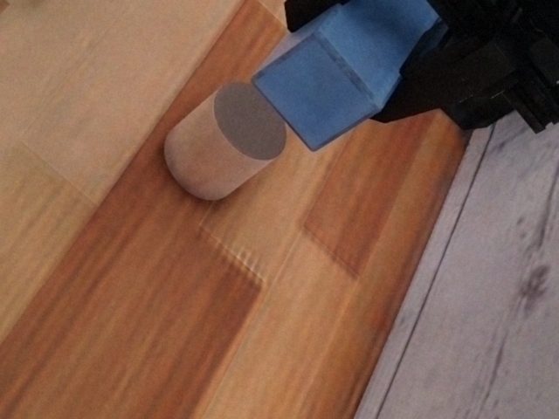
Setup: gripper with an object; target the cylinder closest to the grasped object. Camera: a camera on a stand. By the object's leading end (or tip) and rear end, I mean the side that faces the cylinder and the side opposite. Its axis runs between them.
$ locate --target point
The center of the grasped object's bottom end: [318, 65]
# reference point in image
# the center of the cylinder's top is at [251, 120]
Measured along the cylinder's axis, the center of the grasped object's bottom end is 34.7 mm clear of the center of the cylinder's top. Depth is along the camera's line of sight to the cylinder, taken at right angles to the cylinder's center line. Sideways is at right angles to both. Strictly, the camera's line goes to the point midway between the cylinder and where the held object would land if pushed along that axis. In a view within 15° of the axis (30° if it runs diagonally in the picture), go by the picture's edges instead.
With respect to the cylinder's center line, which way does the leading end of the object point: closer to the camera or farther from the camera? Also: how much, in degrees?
Closer, 2°
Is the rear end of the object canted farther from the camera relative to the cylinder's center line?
Yes
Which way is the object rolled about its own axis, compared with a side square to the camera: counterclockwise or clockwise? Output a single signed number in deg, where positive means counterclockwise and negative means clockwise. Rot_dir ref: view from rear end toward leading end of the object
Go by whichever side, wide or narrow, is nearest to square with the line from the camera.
11
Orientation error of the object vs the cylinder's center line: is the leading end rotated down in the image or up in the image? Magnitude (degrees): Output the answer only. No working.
Up, 4°
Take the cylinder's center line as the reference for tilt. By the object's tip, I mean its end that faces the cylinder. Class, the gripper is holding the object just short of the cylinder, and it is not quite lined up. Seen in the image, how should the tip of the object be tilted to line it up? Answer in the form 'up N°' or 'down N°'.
down 4°
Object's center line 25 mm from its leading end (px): [377, 25]
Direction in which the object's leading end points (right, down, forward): [-0.65, 0.39, 0.65]
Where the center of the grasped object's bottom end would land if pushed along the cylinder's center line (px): [251, 120]
